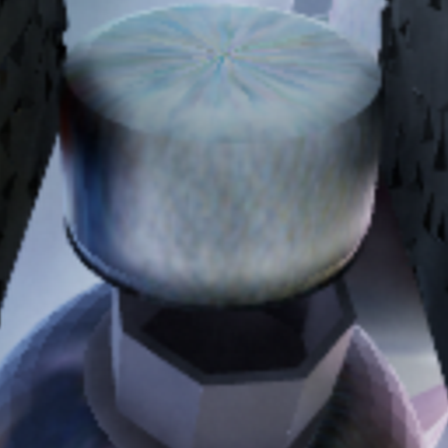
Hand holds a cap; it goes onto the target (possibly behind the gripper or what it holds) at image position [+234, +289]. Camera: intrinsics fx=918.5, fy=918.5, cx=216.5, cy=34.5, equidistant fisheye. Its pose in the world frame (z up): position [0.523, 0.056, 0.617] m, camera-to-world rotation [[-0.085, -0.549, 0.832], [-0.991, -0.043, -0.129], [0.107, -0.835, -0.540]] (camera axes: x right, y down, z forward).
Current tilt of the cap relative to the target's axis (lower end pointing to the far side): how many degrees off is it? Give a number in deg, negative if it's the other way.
-8
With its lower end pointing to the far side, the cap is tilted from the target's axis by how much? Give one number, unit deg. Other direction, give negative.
-8
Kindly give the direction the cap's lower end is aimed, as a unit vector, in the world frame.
[-0.16, -0.07, -0.98]
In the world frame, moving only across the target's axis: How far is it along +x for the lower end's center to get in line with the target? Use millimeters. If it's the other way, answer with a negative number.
-5.0
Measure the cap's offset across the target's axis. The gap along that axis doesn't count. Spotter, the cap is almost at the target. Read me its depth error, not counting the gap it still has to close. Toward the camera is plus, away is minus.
-4.4 mm
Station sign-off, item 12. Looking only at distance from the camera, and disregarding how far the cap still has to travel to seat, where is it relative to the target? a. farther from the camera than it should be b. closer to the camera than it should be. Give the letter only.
a
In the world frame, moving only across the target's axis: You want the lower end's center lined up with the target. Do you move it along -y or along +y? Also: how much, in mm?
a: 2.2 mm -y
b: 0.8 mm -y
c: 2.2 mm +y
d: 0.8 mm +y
a
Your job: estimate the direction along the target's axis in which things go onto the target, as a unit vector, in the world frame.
[0.00, 0.00, -1.00]
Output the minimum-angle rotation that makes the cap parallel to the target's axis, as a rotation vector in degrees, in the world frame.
[4, -9, 0]
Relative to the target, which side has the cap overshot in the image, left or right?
Left
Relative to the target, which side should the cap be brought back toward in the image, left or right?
Right
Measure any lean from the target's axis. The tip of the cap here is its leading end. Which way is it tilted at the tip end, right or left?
right
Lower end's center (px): (216, 213)
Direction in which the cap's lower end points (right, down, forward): [-0.03, 0.91, 0.40]
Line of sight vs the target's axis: 42°
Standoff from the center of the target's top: 6.4 mm
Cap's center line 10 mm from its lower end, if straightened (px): (227, 140)
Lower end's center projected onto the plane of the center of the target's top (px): (210, 254)
